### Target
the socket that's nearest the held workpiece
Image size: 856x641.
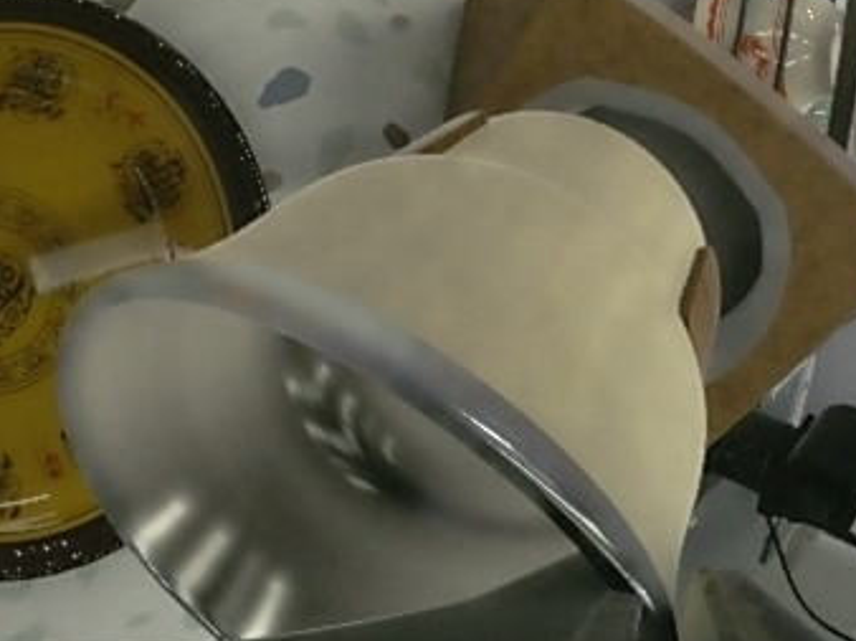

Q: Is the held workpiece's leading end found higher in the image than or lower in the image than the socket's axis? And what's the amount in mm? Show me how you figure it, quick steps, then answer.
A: Leading end at [549, 266], socket at [617, 247]
Gap along the axis ≈ 30.9 mm
Pushed straight in, it lands at [599, 226]
Its miss has a component of 18.6 px toward the top of the picture
Scale that way ≈ 3.92 px/mm
Offset = 18.6 / 3.92 = 4.7 mm
=> Higher, 4.7 mm

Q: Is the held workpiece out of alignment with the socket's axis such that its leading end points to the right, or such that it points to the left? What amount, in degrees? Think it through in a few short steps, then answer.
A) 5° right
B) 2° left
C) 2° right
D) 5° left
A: Leading end at [549, 266]
50 mm back along its center line: [439, 419]
If it were straight, that would be at [409, 382]
The difference has a component of 25.0 px to the right
At about 6.2 px/mm, that's 25.0 / 6.2 = 4.0 mm
Its rear end leans asin(4.0 / 50) = 5° that way, so its leading end points to the left
=> D

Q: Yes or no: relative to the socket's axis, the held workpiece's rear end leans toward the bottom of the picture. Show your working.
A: Leading end at [549, 266]
50 mm back along its center line: [439, 419]
If it were straight, that would be at [409, 382]
The difference has a component of 32.7 px toward the bottom of the picture
At about 6.19 px/mm, that's 32.7 / 6.19 = 5.3 mm
Its rear end leans asin(5.3 / 50) = 6° that way, so its leading end points toward the top of the picture
=> Yes
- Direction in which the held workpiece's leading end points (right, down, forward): [0.29, -0.50, 0.82]
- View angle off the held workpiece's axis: 31°
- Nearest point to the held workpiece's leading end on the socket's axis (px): [571, 291]
